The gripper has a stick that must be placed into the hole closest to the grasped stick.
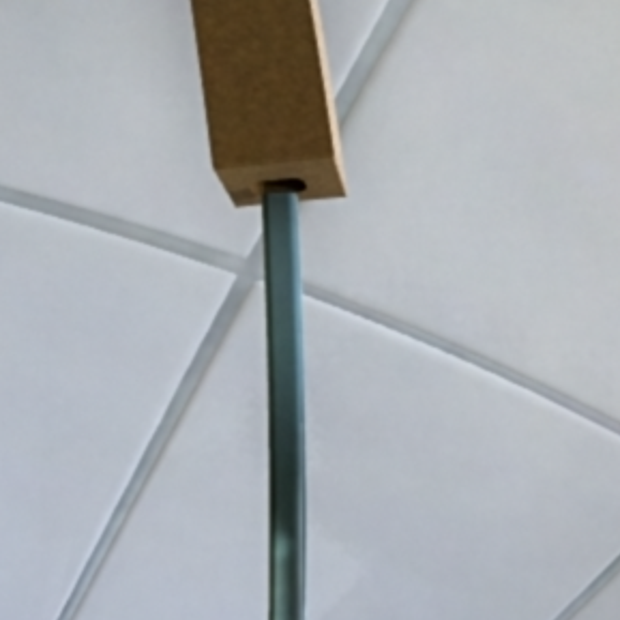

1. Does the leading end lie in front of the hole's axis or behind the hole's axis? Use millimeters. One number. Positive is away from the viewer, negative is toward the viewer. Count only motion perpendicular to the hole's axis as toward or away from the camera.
-0.1
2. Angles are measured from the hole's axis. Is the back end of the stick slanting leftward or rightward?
It slants leftward.
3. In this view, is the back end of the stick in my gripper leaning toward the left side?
Yes
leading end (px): (279, 196)
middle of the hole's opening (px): (278, 186)
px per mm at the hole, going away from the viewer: 2.9
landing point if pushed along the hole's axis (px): (277, 186)
